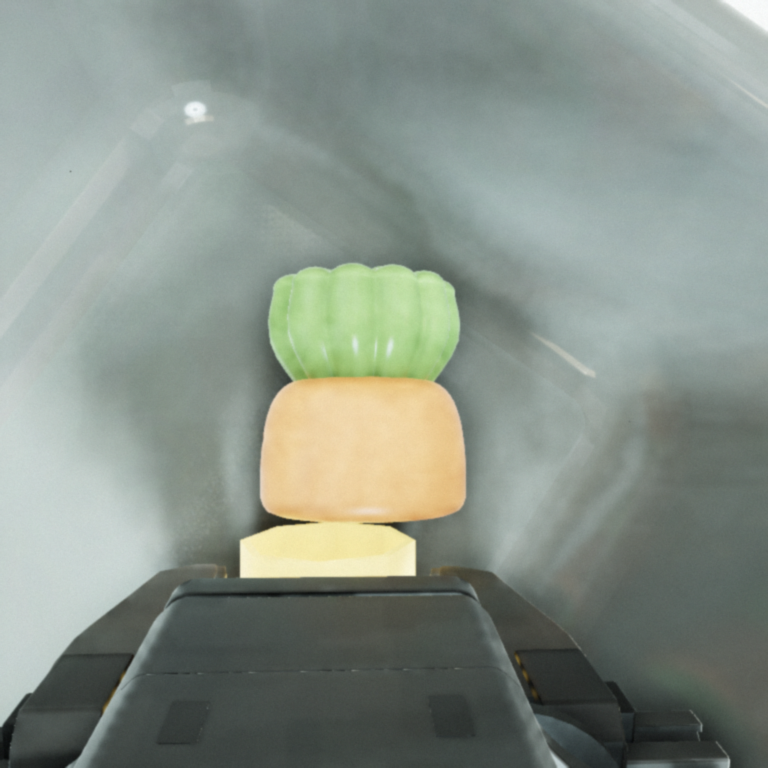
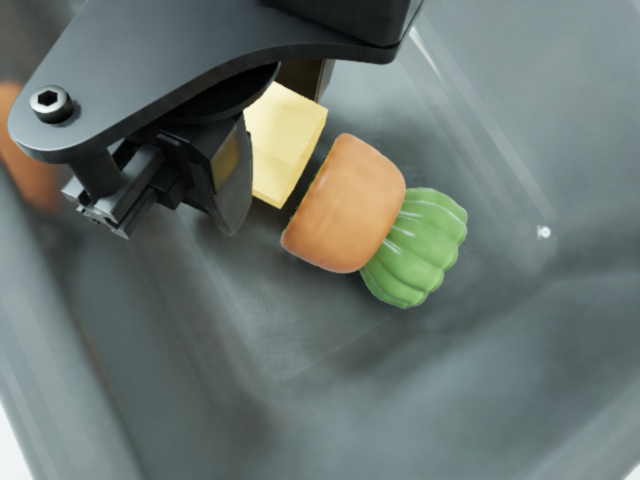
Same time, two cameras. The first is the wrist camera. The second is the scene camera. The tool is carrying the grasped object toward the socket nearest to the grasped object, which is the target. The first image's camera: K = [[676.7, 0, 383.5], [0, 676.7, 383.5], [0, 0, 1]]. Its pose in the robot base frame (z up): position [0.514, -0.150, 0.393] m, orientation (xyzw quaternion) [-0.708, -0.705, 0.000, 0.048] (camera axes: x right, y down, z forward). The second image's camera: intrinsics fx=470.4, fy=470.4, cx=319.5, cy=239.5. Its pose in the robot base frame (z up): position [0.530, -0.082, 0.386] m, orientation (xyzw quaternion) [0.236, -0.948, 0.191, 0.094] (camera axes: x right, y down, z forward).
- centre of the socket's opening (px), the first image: (363, 511)
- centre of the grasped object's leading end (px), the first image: (327, 539)
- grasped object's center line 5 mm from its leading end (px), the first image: (327, 567)
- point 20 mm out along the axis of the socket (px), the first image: (363, 626)
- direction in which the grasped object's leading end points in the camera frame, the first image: [-0.01, -1.00, -0.01]
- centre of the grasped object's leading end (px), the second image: (303, 161)
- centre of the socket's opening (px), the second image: (309, 187)
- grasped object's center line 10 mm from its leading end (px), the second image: (271, 144)
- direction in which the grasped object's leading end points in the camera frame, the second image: [0.89, 0.45, 0.02]
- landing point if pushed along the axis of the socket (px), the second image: (318, 169)
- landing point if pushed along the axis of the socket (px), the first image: (327, 511)
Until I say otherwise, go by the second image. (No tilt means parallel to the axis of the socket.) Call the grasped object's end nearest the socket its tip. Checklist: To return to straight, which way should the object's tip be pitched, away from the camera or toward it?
The tip should be pitched 4° away from the camera.
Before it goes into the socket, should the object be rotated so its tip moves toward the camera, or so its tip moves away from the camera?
It should be rotated so its tip moves away from the camera.
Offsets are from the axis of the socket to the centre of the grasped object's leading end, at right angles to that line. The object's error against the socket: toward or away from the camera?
Away
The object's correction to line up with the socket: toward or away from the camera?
Toward
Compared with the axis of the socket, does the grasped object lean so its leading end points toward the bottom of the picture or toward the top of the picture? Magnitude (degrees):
up, 3 degrees
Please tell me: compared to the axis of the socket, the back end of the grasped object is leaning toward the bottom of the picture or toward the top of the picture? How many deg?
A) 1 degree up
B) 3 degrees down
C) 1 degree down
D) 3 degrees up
B
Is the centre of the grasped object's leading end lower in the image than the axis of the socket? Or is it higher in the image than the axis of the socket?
higher
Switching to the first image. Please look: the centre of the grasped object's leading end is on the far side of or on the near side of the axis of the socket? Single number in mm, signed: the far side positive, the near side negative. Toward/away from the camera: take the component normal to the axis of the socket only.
-0.3
